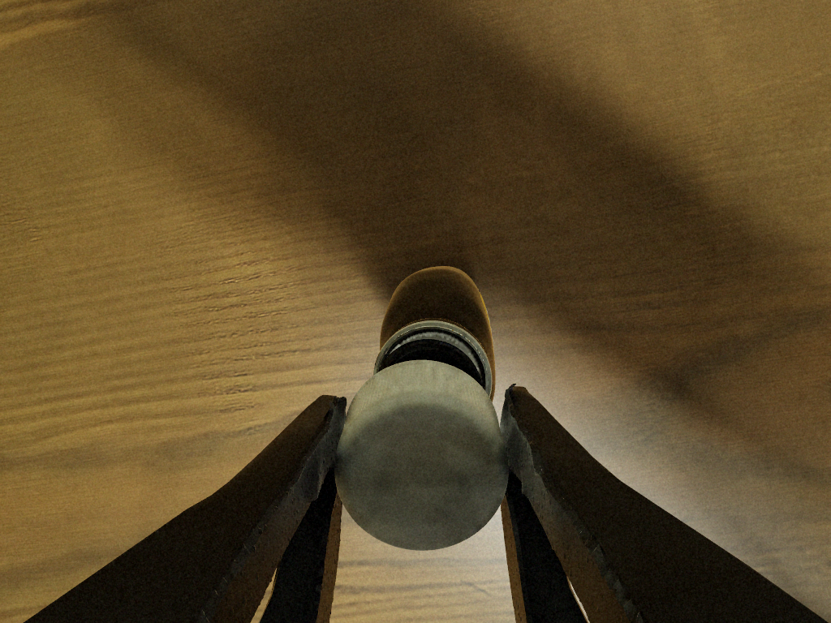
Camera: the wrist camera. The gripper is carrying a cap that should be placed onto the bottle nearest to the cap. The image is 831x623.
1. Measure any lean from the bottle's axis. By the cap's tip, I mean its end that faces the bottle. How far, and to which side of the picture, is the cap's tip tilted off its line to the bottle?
6.6° to the left
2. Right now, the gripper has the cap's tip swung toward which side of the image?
Left
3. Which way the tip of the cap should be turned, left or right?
It should be turned to the right.
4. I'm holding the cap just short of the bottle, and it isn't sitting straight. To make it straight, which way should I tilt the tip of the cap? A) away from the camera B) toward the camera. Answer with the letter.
A
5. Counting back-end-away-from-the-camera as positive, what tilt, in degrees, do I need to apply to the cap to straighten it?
-4.5 degrees
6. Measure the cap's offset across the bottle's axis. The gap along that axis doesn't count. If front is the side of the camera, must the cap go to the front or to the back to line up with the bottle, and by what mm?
To the front, 4 mm.
